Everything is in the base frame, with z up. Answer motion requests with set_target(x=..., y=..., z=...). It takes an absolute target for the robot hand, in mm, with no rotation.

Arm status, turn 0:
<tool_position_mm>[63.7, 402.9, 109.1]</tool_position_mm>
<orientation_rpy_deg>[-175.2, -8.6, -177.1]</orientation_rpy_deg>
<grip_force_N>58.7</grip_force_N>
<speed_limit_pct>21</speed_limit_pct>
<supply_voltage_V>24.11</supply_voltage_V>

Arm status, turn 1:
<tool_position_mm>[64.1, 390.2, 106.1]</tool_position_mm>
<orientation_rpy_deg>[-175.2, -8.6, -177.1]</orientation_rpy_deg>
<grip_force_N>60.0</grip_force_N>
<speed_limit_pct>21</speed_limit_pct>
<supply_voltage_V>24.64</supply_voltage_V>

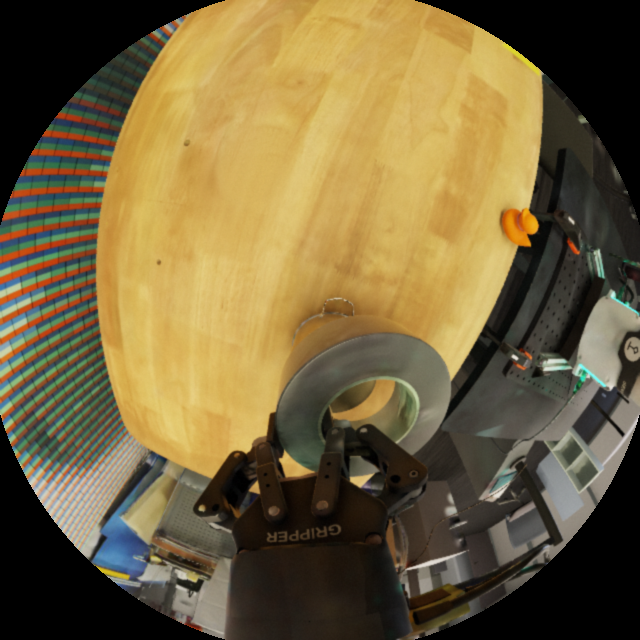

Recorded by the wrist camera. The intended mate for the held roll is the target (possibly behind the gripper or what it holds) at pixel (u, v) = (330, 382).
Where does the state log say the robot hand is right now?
[64.1, 390.2, 106.1]
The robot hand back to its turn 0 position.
set_target(x=63.7, y=402.9, z=109.1)
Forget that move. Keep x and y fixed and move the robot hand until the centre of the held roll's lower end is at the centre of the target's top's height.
set_target(x=64.1, y=390.2, z=89.9)
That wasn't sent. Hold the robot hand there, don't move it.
set_target(x=64.1, y=390.2, z=106.1)
